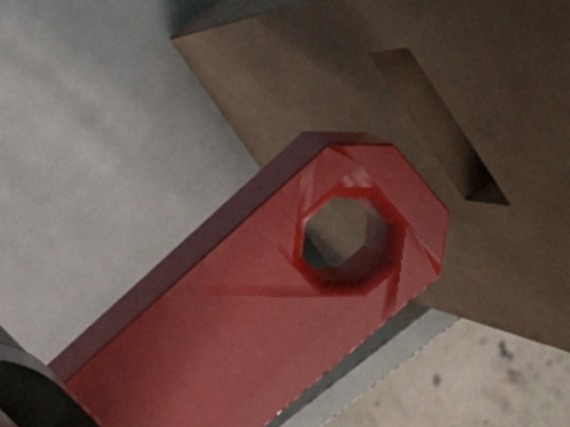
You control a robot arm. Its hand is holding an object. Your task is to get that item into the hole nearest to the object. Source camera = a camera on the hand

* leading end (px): [406, 170]
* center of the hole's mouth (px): [438, 128]
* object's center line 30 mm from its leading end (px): [199, 354]
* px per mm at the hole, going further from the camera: 3.3
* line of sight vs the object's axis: 81°
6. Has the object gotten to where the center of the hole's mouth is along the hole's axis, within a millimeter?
no
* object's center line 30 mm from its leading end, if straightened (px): [189, 341]
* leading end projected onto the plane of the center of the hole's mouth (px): [462, 126]
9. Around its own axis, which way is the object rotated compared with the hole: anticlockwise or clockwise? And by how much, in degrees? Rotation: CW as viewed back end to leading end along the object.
clockwise, 3°
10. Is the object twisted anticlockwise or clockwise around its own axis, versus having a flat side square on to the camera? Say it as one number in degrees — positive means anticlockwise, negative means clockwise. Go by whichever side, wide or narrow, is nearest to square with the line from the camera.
-22
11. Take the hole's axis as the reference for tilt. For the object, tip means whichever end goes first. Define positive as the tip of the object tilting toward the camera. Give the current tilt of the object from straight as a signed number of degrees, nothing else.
9
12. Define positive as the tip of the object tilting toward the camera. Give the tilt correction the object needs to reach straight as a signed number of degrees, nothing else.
-9
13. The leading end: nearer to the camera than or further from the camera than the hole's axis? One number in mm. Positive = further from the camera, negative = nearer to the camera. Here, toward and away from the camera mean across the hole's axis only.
-5.7
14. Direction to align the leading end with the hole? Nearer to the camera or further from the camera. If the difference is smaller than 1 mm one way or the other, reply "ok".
further
